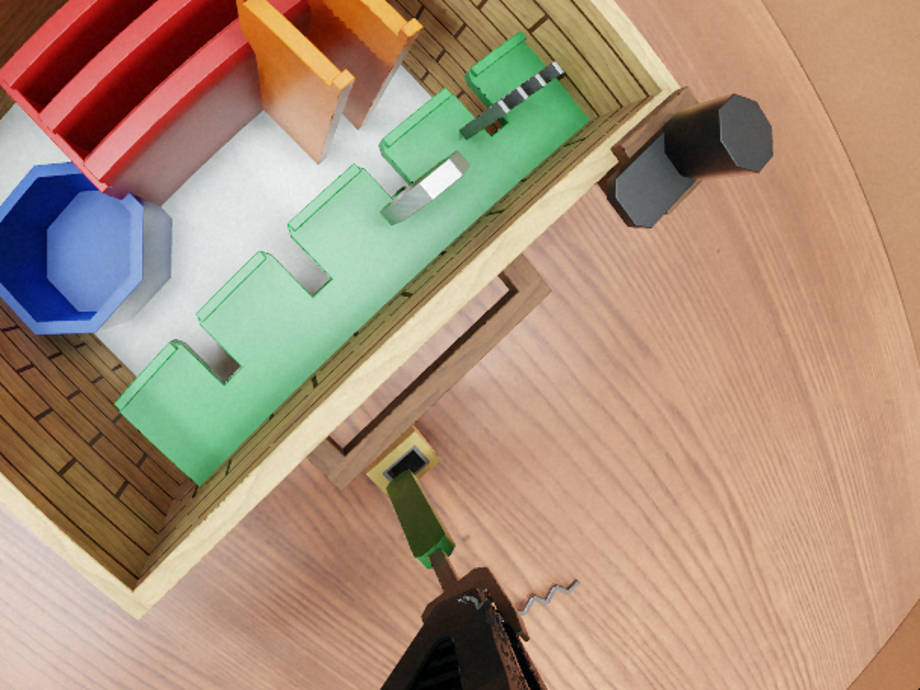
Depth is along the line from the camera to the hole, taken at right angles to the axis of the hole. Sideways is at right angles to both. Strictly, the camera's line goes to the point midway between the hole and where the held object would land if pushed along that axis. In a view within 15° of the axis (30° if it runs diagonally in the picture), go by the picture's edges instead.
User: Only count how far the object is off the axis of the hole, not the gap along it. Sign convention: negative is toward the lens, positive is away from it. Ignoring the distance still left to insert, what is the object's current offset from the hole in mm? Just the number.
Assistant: 1.7
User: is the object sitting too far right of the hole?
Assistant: no
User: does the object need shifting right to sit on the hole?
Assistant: yes
